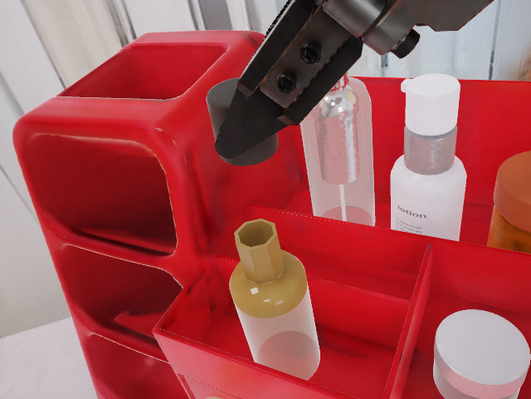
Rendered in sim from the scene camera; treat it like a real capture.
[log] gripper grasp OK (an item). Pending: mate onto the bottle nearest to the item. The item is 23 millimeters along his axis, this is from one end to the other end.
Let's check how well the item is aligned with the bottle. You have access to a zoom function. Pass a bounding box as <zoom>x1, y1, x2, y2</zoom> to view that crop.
<zoom>170, 80, 380, 290</zoom>
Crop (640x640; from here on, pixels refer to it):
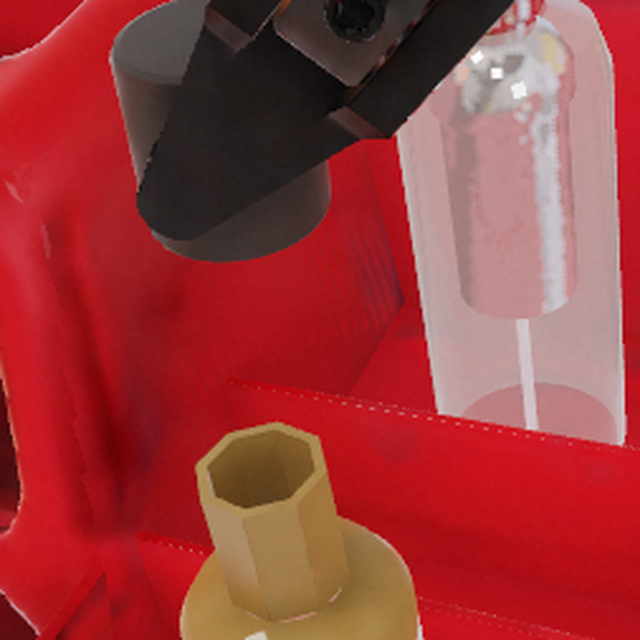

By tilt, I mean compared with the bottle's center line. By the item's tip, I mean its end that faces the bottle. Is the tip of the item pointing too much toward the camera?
No

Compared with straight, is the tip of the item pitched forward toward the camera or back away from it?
The tip is pitched back away from the camera.

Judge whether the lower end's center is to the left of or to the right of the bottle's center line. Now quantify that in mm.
5.1 mm right

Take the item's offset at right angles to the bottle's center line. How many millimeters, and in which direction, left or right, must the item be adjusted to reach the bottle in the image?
5.1 mm, left

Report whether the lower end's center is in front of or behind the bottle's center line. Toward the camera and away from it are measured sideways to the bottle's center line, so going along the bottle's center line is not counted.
behind

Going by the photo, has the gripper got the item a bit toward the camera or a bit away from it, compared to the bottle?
A bit away from the camera, 8.5 mm.

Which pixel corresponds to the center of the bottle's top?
(260, 468)

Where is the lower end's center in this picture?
(239, 211)

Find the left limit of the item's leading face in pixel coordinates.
(147, 229)

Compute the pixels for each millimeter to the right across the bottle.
7.9

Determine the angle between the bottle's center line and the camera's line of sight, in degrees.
48

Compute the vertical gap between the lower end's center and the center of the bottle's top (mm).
32.5

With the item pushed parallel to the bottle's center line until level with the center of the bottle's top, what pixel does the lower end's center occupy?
(288, 417)

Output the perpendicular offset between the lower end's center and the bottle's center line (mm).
9.9
